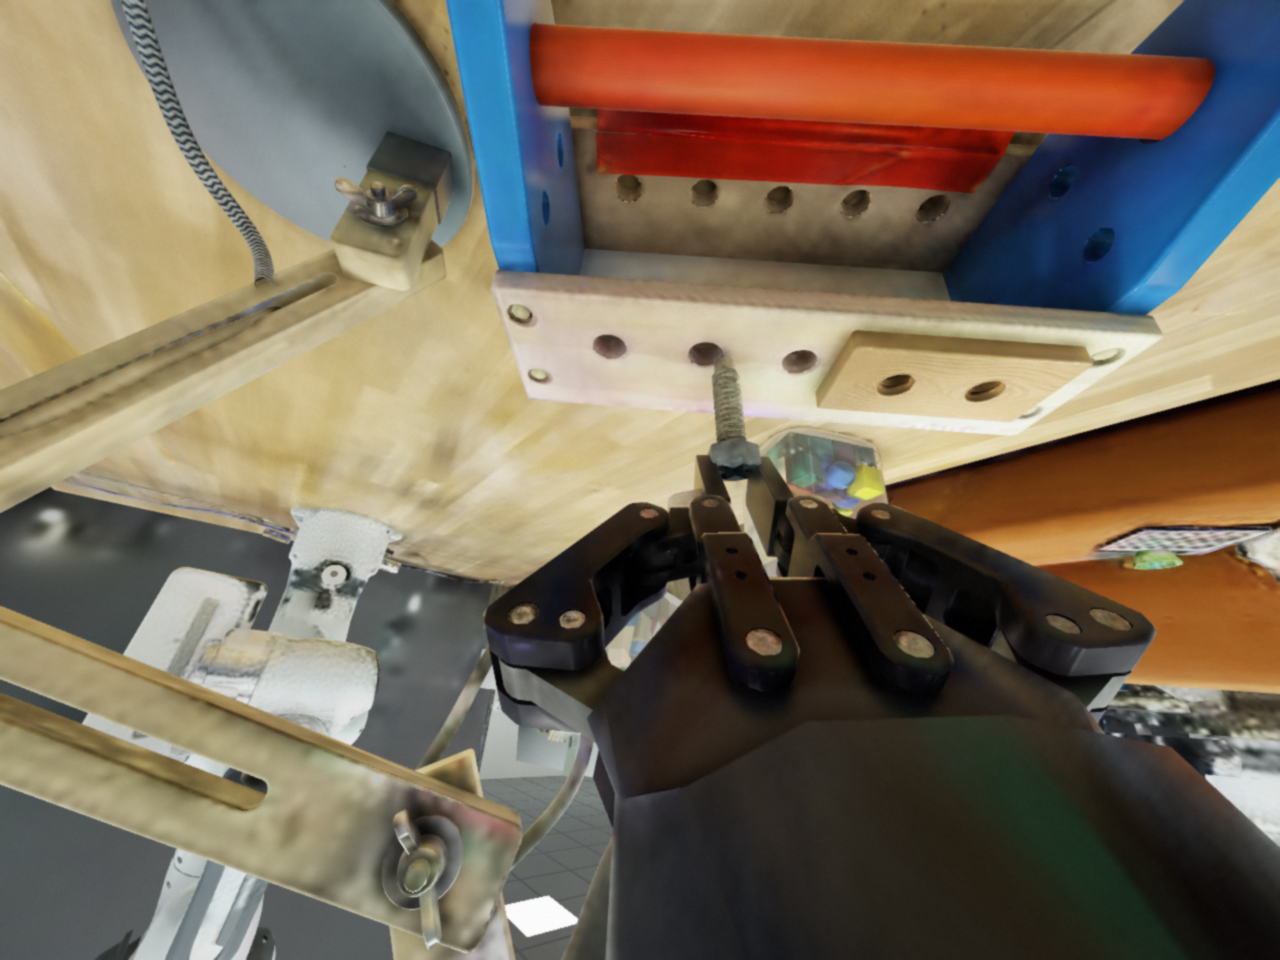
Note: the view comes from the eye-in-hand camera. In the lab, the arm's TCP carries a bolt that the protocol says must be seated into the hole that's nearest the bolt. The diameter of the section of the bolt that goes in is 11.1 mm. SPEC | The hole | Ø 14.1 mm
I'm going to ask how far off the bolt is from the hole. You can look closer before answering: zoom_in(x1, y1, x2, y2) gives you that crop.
zoom_in(670, 330, 790, 450)
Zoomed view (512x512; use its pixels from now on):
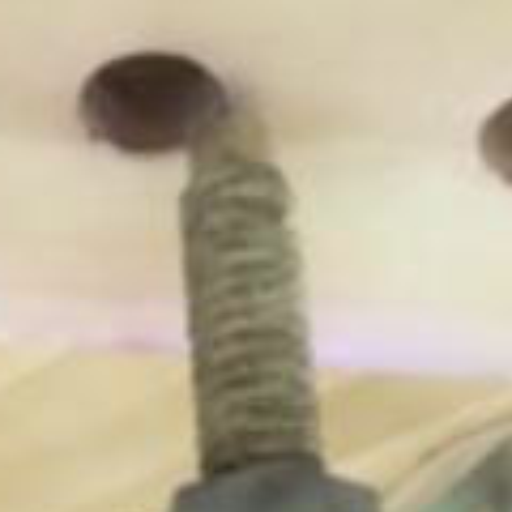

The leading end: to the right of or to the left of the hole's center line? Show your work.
Leading end at [230, 138], hole at [149, 105]
Gap along the axis ≈ 2.8 mm
Pushed straight in, it lands at [230, 116]
Its miss has a component of 81.4 px right
Scale that way ≈ 10.19 px/mm
Offset = 81.4 / 10.19 = 8.0 mm
Answer: right

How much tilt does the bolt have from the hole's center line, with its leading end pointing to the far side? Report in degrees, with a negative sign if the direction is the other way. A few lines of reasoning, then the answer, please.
If it were straight, the bolt would be seen about 49° from end-on
It's seen about 52° from end-on
Its rear end leans 52 - 49 = 3° to the far side, so its leading end points to the near side
Answer: -3

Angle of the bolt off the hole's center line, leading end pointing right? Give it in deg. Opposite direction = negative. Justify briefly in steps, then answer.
Leading end at [230, 138]
30 mm back along its center line: [254, 400]
If it were straight, that would be at [233, 392]
The difference has a component of 21.8 px right
At about 11.02 px/mm, that's 21.8 / 11.02 = 2.0 mm
Its rear end leans asin(2.0 / 30) = 4° that way, so its leading end points left
Answer: -4

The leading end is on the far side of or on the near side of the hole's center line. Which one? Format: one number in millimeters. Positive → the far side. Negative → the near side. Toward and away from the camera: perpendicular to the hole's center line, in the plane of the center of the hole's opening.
2.1

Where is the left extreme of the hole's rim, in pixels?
[77, 108]

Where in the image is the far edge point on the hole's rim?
[150, 153]

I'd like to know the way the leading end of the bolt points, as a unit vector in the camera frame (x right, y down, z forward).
[0.00, -0.92, 0.40]

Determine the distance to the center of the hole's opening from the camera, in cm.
19.6 cm
